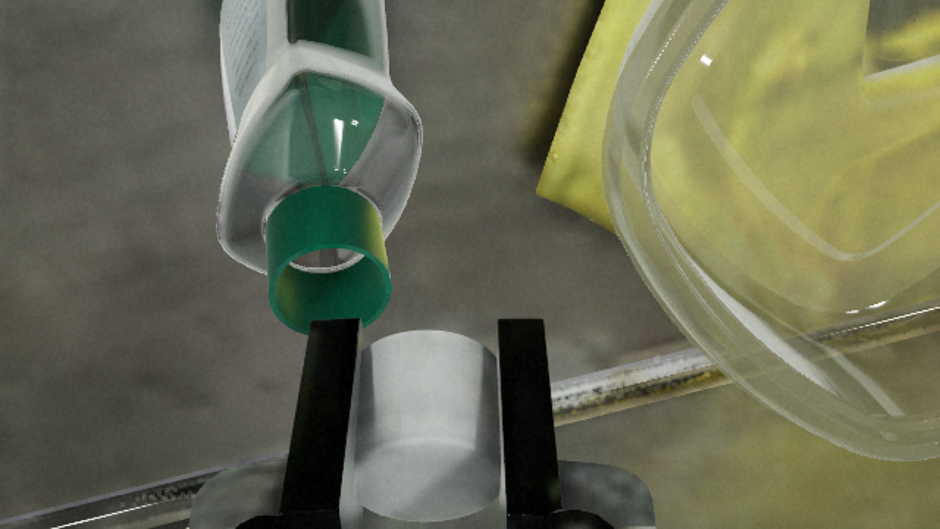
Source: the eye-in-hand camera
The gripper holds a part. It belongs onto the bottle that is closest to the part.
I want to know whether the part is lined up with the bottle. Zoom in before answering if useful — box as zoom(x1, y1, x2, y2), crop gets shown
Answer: zoom(210, 39, 700, 529)
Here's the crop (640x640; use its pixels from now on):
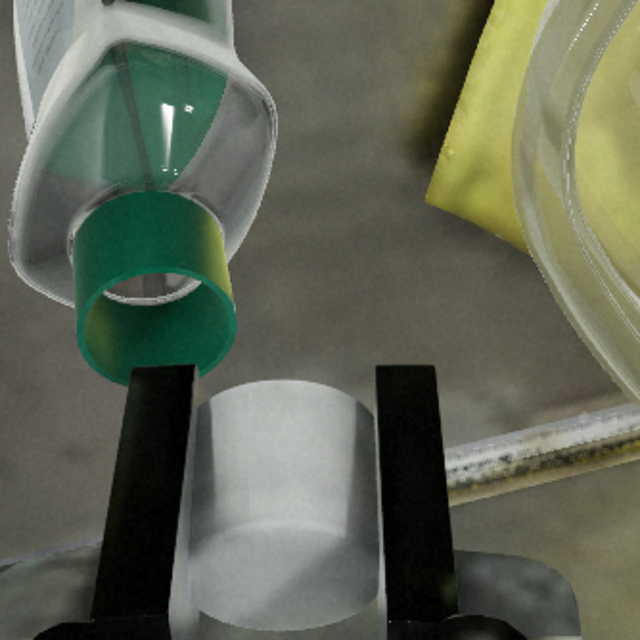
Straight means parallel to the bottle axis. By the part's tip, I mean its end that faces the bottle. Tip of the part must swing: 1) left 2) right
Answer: 1
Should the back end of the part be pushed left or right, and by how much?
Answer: Right, 8°
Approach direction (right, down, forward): [-0.17, -0.62, 0.76]
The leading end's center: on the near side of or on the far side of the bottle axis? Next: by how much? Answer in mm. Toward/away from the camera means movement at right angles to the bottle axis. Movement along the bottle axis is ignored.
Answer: Far side, 1 mm
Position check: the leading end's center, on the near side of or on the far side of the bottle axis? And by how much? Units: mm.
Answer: Far side, 1 mm
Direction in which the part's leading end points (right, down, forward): [-0.03, -0.75, 0.66]
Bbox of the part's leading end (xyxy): [182, 378, 379, 494]
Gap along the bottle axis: 22 mm
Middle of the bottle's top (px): x=157, y=330
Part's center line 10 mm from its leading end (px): x=282, y=513
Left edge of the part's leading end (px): x=182, y=444
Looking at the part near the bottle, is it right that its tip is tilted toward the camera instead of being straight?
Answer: Yes
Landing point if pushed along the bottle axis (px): x=257, y=319
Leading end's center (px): x=281, y=439
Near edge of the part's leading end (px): x=272, y=378
